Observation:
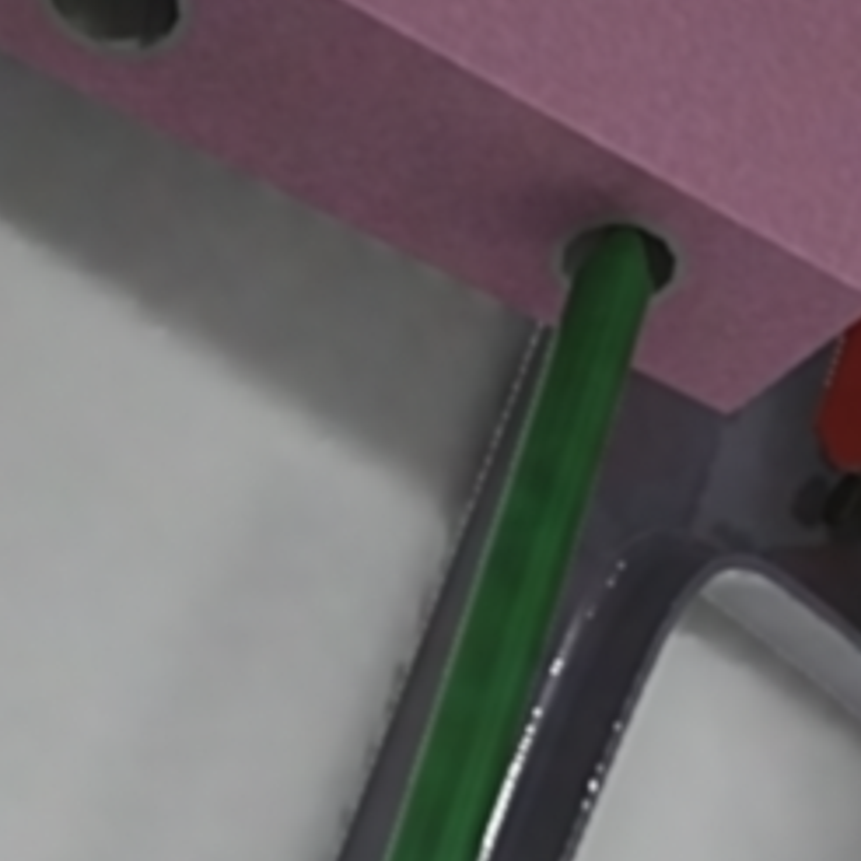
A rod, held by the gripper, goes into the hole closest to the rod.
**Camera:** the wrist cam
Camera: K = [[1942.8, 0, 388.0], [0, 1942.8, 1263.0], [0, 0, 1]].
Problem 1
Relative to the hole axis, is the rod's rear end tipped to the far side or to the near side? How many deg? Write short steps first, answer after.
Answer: If it were straight, the rod would be seen about 52° from end-on
It's seen about 42° from end-on
Its rear end leans 52 - 42 = 10° to the near side, so its leading end points to the far side
So: 10 degrees to the near side
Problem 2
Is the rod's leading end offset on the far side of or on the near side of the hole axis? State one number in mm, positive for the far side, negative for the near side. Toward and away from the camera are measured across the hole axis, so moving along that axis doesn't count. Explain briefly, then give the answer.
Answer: Leading end at [627, 238], hole at [618, 264]
Gap along the axis ≈ 3.1 mm
Pushed straight in, it lands at [630, 214]
Its miss has a component of 50.9 px to the near side
Scale that way ≈ 6.01 px/mm
Offset = 50.9 / 6.01 = 8.5 mm
So: -8.5
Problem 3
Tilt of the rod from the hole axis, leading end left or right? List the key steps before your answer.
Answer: Leading end at [627, 238]
50 mm back along its center line: [520, 580]
If it were straight, that would be at [587, 640]
The difference has a component of 70.9 px left
At about 9.27 px/mm, that's 70.9 / 9.27 = 7.6 mm
Its rear end leans asin(7.6 / 50) = 9° that way, so its leading end points right
So: right
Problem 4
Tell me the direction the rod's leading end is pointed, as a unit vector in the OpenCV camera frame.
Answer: [0.27, -0.90, 0.34]
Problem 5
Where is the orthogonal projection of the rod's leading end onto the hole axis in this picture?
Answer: [616, 287]
